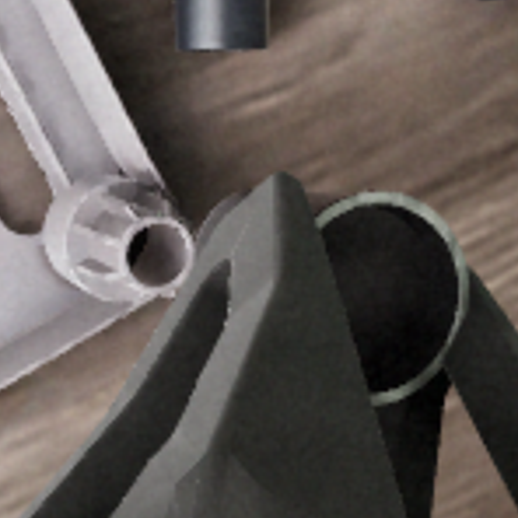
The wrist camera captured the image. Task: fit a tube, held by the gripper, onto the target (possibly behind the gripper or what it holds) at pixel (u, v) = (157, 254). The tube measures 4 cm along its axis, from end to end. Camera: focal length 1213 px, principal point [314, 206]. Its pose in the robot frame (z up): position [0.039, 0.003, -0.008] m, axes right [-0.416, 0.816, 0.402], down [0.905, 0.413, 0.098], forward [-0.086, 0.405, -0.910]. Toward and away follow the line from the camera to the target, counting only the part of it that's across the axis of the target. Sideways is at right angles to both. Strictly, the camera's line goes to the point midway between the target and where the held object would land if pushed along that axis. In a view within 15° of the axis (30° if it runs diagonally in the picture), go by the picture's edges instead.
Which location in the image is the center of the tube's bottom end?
[258, 257]
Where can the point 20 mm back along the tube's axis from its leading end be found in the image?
[311, 276]
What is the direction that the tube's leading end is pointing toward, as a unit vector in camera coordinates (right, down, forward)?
[-0.42, -0.10, 0.90]
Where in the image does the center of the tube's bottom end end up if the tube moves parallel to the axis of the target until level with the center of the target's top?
[197, 234]
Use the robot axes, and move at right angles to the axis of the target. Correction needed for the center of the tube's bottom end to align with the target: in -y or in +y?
-y
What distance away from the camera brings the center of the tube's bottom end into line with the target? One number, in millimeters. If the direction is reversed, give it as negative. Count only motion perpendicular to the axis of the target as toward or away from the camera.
-5
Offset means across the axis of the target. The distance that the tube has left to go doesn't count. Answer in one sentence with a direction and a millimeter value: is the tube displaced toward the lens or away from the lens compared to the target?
It is displaced 5 mm away from the lens.
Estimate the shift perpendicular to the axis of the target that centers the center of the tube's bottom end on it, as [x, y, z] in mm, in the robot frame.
[6.3, -5.2, 0.0]
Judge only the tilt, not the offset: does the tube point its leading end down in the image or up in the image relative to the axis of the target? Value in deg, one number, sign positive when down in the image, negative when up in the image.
1
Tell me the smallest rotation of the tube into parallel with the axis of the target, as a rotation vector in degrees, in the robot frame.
[1, 1, 0]
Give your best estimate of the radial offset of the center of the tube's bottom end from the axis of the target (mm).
8
